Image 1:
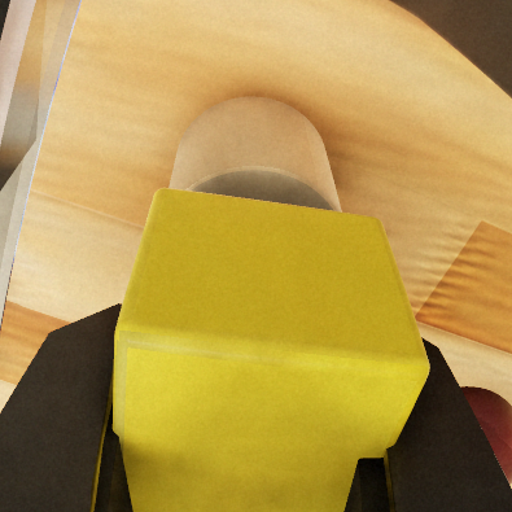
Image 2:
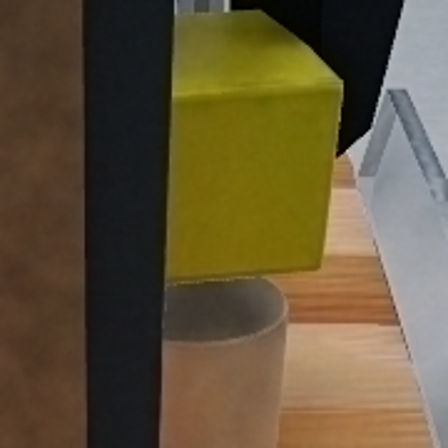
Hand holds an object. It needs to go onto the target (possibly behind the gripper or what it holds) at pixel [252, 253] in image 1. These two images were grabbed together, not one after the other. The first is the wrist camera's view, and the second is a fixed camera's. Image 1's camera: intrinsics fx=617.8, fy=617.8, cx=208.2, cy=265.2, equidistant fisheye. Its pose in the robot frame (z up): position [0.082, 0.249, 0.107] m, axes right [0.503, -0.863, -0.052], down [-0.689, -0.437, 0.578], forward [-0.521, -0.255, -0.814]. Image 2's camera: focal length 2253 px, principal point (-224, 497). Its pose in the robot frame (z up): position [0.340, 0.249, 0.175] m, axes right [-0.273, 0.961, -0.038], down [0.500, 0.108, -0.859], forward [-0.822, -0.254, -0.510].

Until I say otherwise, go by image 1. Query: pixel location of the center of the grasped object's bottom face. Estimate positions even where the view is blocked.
(253, 292)
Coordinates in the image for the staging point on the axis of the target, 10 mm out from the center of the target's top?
(253, 294)
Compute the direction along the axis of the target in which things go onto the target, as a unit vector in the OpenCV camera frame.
[0.05, -0.58, 0.81]
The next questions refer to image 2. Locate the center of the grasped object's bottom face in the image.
(192, 238)
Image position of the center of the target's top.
(188, 298)
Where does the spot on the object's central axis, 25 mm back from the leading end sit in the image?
(205, 73)
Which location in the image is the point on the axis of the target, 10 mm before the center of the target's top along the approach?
(192, 235)
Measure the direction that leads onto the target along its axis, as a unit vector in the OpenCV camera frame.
[0.04, 0.86, 0.51]
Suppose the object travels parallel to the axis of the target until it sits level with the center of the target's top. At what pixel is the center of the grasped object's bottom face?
(188, 298)
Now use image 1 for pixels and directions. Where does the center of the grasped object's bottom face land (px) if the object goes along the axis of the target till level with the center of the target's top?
(252, 253)
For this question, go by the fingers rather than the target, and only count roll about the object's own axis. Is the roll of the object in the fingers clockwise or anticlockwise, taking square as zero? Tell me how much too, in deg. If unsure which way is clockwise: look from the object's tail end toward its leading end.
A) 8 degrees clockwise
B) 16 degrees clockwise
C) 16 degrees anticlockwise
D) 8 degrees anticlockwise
A
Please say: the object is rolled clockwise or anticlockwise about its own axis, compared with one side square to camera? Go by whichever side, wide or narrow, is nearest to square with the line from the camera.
Clockwise
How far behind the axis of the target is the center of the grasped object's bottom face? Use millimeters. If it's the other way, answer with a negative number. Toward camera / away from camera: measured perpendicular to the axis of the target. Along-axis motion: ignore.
0
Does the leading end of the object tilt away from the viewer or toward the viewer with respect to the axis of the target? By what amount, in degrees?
Away, 1 degree
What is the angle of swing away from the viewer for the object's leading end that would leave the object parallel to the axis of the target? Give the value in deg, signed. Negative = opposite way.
-1
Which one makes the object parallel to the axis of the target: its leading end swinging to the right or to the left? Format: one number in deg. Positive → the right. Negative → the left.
0
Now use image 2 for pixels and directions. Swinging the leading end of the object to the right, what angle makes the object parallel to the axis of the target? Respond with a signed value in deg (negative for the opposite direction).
1
